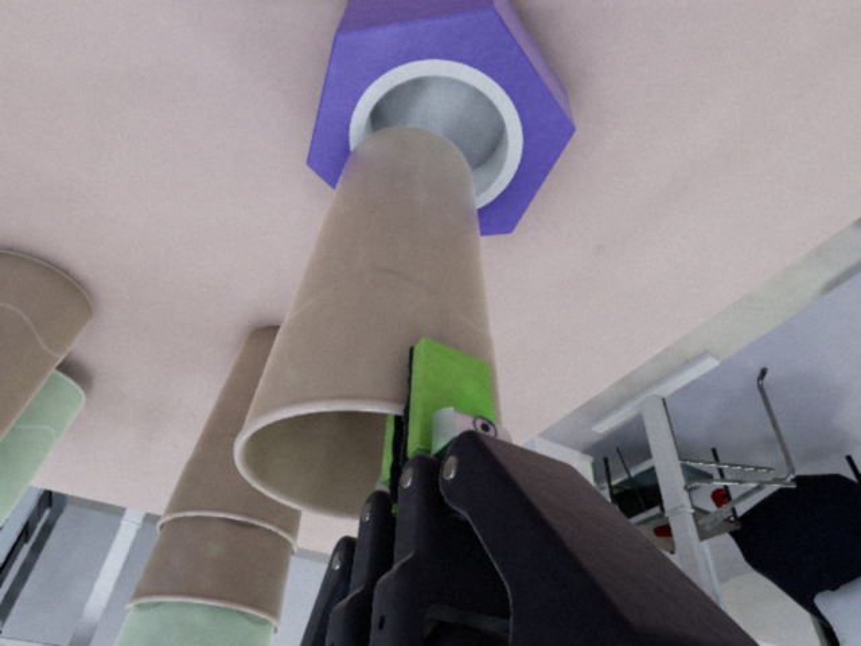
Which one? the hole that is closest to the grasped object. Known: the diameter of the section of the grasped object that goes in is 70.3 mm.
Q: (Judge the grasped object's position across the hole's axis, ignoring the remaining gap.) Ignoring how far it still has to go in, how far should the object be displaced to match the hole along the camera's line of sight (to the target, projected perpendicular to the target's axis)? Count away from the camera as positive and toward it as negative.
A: -21 mm
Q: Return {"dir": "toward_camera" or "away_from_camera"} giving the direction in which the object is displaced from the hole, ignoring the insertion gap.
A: {"dir": "away_from_camera"}
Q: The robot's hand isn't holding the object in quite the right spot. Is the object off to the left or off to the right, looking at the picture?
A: It's off to the left.
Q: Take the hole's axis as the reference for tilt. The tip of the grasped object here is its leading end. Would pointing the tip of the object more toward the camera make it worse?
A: Yes
